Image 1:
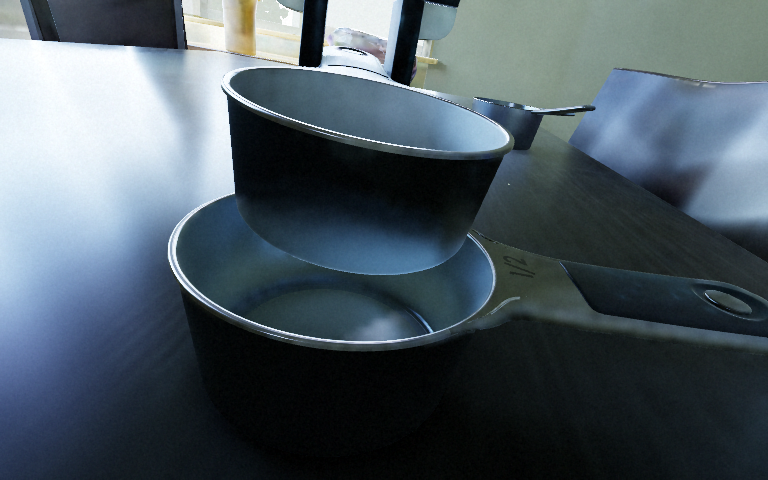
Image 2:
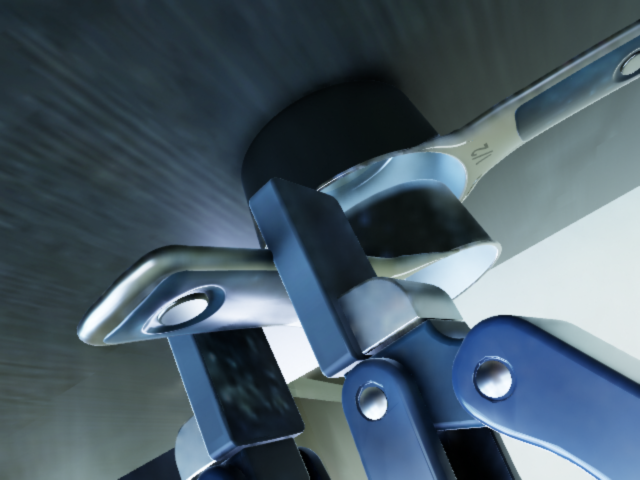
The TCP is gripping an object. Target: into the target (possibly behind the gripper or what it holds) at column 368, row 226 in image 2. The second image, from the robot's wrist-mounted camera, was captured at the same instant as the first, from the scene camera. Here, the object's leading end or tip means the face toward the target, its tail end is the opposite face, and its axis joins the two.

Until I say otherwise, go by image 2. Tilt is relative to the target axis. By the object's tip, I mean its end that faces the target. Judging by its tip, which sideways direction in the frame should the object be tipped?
Right
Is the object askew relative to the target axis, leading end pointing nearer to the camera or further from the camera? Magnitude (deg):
4 degrees nearer
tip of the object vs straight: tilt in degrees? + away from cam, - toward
-4°
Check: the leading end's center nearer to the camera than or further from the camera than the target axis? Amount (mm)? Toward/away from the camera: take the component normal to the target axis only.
5 mm nearer
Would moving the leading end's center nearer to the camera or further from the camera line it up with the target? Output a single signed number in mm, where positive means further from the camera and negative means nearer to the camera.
+5
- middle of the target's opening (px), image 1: (344, 237)
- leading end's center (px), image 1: (354, 210)
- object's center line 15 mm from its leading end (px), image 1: (365, 151)
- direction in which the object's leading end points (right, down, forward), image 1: [-0.20, 0.84, 0.50]
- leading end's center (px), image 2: (371, 232)
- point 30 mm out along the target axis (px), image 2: (411, 306)
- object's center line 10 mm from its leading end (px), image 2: (387, 258)
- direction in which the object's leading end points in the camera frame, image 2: [-0.46, -0.80, 0.39]
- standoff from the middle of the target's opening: 5 mm
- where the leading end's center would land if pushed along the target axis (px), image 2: (365, 220)
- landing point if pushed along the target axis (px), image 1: (352, 228)
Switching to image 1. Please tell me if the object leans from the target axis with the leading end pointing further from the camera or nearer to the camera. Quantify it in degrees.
5 degrees further
